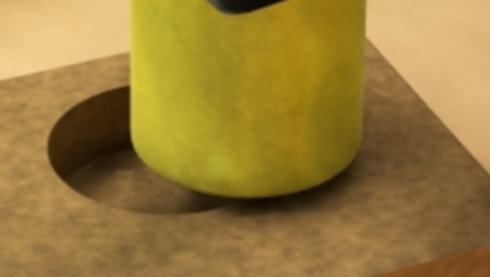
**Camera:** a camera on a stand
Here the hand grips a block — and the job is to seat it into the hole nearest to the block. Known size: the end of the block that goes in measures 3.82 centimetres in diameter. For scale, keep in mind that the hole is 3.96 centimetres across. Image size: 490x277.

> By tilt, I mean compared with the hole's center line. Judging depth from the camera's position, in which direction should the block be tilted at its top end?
Toward the camera's position

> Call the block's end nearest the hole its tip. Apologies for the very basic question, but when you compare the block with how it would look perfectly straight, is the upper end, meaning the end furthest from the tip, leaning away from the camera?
Yes

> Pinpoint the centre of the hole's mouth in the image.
[166, 146]

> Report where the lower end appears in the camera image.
[246, 138]

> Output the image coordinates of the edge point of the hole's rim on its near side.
[164, 215]

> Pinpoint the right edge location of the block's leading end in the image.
[361, 140]

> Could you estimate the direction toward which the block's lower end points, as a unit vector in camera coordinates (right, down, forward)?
[-0.01, 0.85, 0.53]

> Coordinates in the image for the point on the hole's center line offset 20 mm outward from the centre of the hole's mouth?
[167, 44]

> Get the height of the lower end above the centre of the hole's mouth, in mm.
2.4 mm

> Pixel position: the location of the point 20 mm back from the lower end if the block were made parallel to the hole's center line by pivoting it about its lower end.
[248, 35]

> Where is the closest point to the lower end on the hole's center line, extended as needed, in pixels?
[166, 134]

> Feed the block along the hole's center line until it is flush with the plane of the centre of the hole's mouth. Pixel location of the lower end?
[245, 150]

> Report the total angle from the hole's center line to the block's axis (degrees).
1.6 degrees
